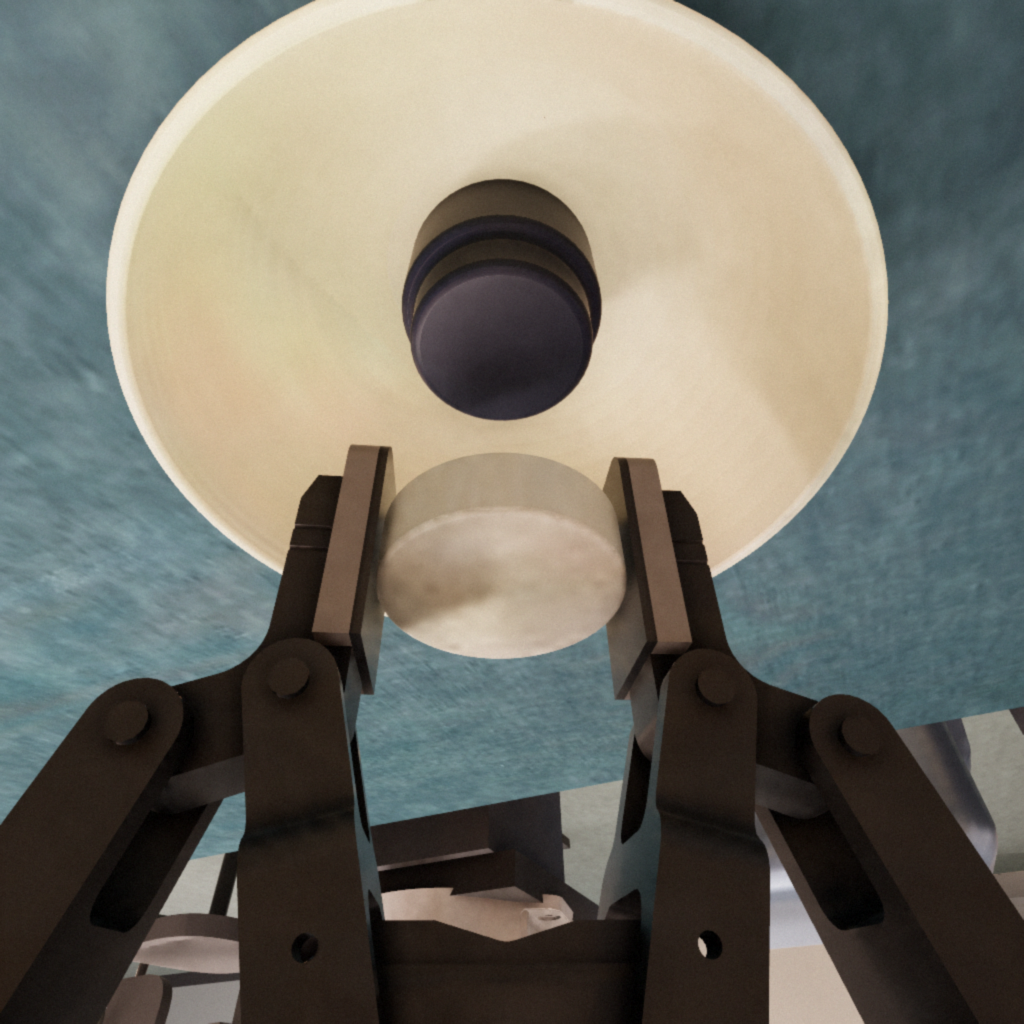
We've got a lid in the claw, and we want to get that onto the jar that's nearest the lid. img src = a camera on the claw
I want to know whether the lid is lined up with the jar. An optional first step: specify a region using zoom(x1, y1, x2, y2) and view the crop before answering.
zoom(310, 190, 810, 690)
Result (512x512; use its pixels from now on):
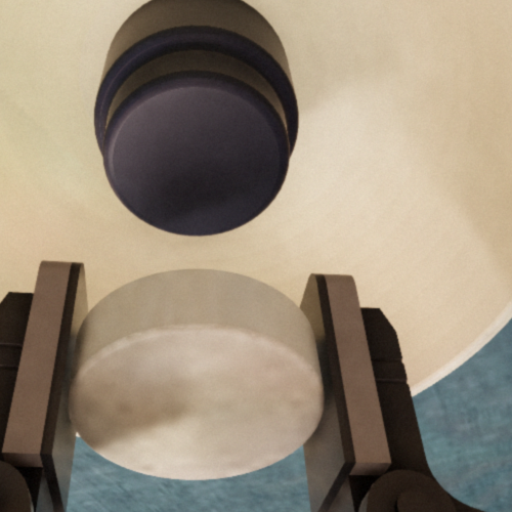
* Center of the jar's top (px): (196, 166)
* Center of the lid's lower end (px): (195, 355)
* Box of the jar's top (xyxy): [102, 78, 289, 238]
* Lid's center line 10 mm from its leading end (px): (196, 402)
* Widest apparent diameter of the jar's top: 187 px
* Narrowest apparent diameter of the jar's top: 160 px
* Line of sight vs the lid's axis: 49.2 deg
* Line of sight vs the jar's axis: 32.8 deg
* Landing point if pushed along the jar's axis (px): (196, 238)
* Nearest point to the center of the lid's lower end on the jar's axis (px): (196, 282)
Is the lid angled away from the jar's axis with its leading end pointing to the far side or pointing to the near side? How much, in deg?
Near side, 0.8 deg
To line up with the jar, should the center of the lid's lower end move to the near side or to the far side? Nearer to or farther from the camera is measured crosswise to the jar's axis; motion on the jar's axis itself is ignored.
Near side
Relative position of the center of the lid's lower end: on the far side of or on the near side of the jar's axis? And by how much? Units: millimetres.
Far side, 17 mm
